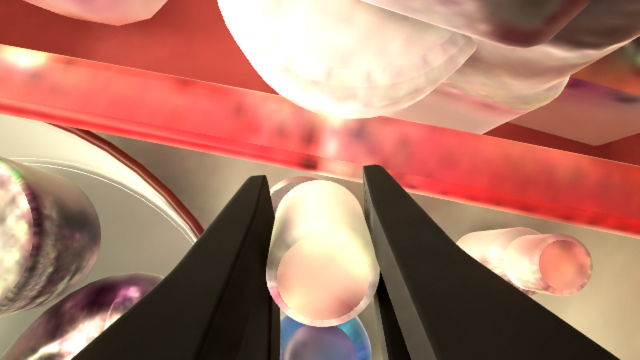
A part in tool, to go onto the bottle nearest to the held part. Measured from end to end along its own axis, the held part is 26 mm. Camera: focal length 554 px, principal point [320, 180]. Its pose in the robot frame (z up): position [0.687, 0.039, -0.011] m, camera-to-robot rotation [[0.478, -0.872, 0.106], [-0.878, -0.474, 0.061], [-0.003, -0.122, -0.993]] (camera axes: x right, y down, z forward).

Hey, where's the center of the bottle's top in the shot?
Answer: [296, 212]
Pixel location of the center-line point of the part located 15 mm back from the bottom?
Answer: [321, 250]
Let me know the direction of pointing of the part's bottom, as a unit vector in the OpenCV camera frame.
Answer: [-0.02, -0.25, 0.97]
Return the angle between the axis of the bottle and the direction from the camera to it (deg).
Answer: 4
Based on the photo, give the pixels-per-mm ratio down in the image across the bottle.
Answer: 5.0
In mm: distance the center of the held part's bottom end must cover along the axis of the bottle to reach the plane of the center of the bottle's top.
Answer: Can't tell exactly when looking along the axis: probably 0 to 9 mm. A look from the side would settle it.
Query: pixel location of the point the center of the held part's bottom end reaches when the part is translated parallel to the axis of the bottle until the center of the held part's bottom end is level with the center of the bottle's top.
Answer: [319, 222]
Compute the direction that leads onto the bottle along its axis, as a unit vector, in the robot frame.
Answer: [0.00, 0.00, -1.00]
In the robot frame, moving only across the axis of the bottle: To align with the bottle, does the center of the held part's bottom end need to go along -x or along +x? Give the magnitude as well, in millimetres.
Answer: 0.4 mm -x
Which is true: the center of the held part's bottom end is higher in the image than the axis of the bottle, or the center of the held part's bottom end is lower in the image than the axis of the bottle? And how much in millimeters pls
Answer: 2.0 mm lower
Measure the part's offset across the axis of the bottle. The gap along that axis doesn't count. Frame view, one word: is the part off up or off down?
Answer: down
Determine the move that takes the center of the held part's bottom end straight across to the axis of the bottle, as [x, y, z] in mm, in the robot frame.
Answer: [-0.4, 4.9, 0.0]
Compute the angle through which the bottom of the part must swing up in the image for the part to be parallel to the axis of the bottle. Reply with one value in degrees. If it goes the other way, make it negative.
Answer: -21
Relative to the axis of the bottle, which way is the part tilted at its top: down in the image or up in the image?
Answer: down
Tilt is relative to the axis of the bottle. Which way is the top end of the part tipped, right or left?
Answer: It's tipped right.
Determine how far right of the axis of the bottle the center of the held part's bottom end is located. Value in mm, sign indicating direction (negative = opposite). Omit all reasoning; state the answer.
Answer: 4.5
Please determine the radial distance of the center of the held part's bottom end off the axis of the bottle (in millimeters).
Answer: 4.9
